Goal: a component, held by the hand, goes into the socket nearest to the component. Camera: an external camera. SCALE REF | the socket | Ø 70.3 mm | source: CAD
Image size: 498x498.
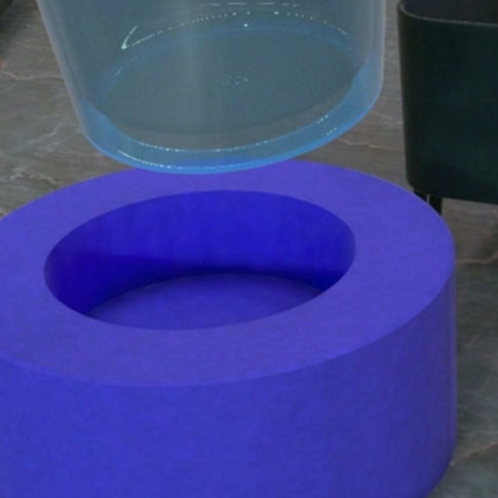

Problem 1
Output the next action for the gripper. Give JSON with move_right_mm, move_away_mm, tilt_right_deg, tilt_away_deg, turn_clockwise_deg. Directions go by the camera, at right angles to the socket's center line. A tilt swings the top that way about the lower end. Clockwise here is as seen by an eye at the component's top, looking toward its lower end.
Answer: {"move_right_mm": -9.8, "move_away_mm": 5.8, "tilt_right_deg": 4, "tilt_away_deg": 7, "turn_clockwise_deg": 0}
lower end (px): (231, 97)
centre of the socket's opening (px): (199, 254)
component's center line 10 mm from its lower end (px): (224, 54)
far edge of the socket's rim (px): (195, 191)
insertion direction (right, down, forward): [0.08, 0.88, 0.48]
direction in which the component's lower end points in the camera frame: [0.14, 0.80, 0.58]
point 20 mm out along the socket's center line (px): (191, 171)
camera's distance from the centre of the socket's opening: 35.2 cm
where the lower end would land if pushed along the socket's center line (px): (244, 261)
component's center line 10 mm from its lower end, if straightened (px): (227, 51)
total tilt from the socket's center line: 8°
